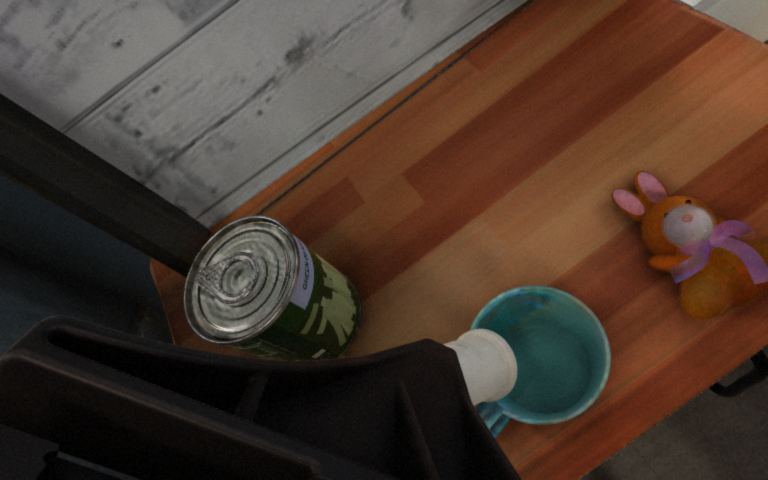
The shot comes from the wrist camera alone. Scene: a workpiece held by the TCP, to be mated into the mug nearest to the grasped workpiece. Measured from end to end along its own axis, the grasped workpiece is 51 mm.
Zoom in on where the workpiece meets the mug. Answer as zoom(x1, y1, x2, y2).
zoom(280, 110, 650, 480)
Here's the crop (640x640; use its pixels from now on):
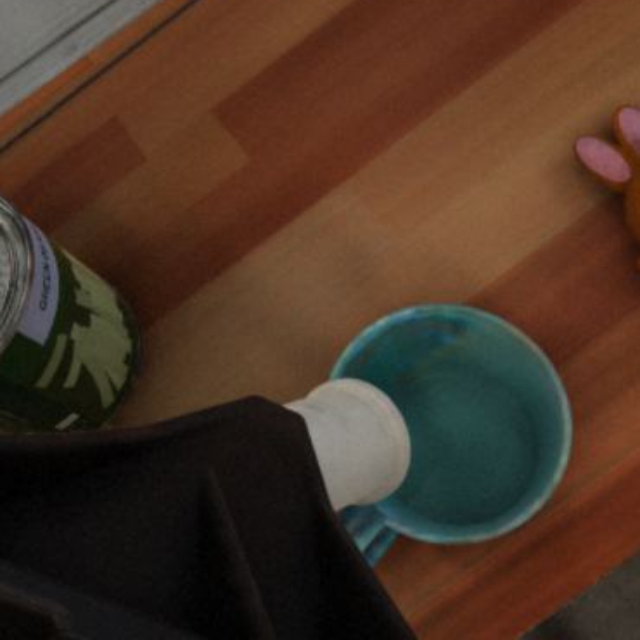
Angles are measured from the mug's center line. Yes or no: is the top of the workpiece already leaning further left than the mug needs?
yes
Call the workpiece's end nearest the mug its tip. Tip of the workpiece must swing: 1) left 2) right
1
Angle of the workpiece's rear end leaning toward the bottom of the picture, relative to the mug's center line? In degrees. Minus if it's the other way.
20
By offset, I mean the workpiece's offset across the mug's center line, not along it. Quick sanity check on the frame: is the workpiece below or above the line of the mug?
Below
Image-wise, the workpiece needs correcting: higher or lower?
Higher
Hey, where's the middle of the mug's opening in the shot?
(439, 416)
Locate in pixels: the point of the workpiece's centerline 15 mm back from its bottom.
(322, 452)
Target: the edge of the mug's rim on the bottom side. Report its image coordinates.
(456, 535)
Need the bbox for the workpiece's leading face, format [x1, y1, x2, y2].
[304, 377, 412, 501]
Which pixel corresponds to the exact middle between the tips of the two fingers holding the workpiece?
(232, 461)
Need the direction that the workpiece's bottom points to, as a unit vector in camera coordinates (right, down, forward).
[0.68, -0.01, 0.74]
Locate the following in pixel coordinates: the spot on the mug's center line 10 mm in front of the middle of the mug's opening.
(435, 406)
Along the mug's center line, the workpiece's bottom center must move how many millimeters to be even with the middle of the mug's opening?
Hard to tell from nearly end-on: about 3 to 26 mm. A side view would help.
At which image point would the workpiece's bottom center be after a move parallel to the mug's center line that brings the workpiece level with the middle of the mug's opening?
(362, 445)
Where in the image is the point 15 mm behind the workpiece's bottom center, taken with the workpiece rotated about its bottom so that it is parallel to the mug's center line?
(343, 425)
